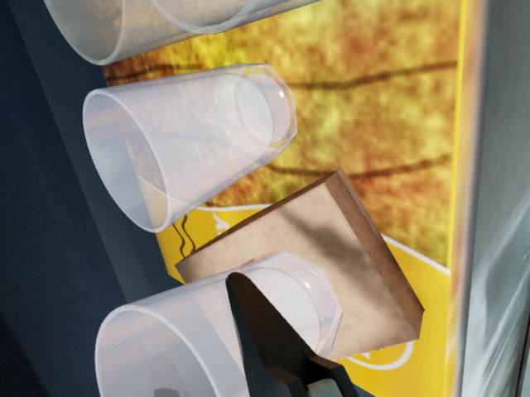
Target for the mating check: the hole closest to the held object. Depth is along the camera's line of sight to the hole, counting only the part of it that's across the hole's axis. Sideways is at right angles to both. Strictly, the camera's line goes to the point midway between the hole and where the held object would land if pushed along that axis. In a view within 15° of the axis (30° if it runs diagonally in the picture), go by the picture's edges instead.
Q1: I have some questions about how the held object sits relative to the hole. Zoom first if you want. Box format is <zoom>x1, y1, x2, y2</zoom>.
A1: <zoom>90, 77, 410, 397</zoom>
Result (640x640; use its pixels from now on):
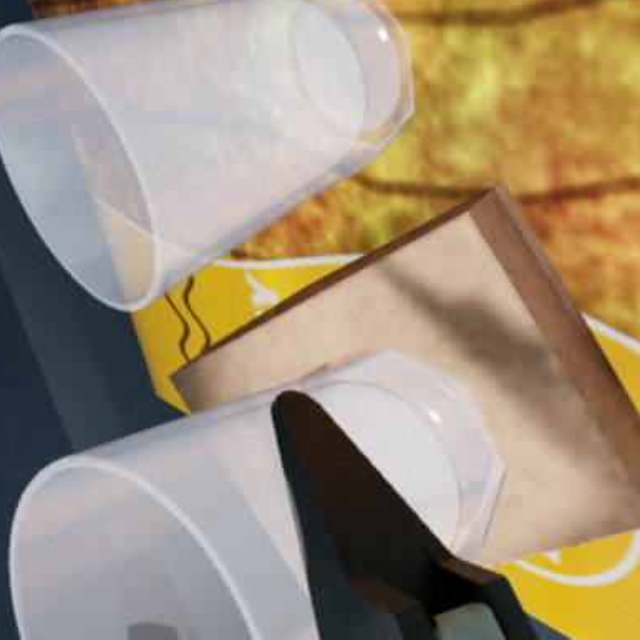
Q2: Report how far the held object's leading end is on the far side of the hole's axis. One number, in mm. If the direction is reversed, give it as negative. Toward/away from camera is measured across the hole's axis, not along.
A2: -8.2
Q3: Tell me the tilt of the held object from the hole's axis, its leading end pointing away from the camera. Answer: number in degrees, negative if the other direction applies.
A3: 2
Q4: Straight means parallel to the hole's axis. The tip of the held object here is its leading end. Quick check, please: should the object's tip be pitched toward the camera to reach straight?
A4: Yes
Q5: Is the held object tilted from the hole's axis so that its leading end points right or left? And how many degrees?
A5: right, 12 deg
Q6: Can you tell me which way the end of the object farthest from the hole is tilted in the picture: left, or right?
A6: Left
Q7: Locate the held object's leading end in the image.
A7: [410, 451]
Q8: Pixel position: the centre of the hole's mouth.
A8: [385, 448]
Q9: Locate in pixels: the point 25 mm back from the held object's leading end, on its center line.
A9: [335, 504]
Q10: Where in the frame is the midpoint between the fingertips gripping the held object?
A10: [201, 477]
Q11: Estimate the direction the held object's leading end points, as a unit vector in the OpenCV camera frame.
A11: [0.57, -0.15, 0.80]
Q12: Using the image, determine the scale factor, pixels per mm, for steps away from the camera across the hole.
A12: 3.7
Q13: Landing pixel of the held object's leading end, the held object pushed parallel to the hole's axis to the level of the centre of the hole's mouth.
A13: [420, 436]
